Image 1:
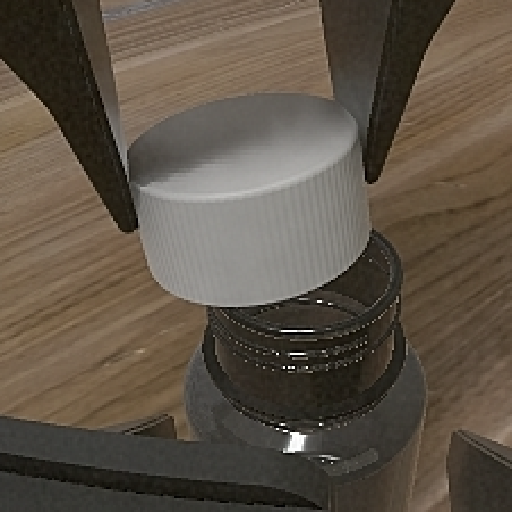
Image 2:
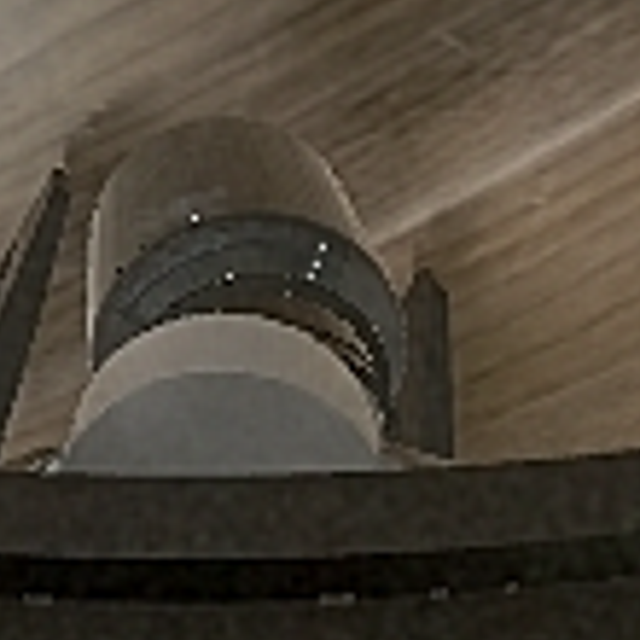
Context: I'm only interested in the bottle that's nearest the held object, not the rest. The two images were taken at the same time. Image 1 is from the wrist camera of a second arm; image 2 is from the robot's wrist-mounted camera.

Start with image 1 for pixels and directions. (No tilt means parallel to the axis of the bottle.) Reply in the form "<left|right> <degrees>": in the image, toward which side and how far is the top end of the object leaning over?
left 8
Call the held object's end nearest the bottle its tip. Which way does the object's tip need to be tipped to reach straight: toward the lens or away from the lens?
Away from the lens, by 4°.
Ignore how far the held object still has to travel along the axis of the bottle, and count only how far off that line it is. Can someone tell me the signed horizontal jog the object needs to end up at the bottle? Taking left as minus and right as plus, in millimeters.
+7 mm
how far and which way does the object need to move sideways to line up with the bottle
7 mm right
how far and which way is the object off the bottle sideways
7 mm left
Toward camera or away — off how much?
3 mm away from the camera.
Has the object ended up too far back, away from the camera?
Yes
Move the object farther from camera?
No
